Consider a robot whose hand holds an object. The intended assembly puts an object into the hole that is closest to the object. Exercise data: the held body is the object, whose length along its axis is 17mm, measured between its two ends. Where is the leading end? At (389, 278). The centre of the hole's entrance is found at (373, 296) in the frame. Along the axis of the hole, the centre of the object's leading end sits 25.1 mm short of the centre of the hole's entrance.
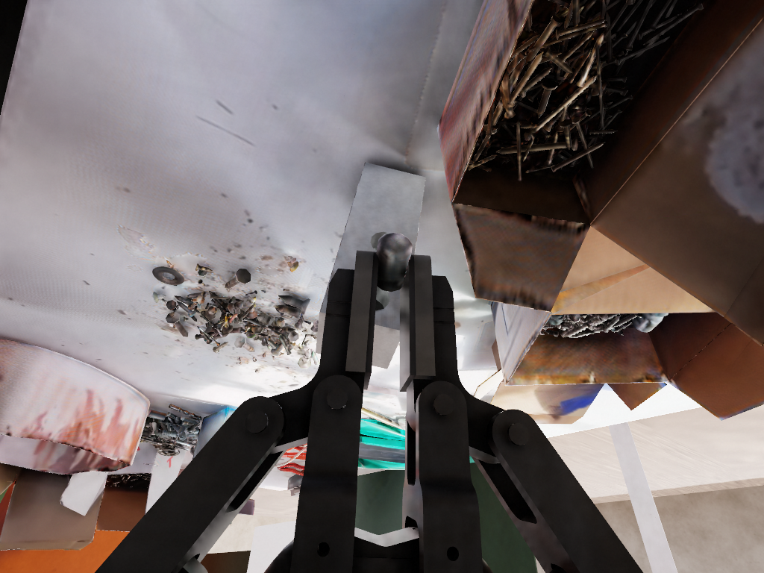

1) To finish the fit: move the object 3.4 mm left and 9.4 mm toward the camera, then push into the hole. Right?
No. That move goes the wrong way. Swing the object's tail end 4.9° right, pivoting on its leading end. Move the object 3.4 mm left and 9.4 mm away from the camera. Then slide it straight in.
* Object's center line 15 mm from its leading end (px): (394, 247)
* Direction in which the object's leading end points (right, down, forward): [-0.08, 0.58, 0.81]
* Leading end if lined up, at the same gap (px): (385, 254)
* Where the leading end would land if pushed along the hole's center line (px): (376, 319)
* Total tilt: 5.1°
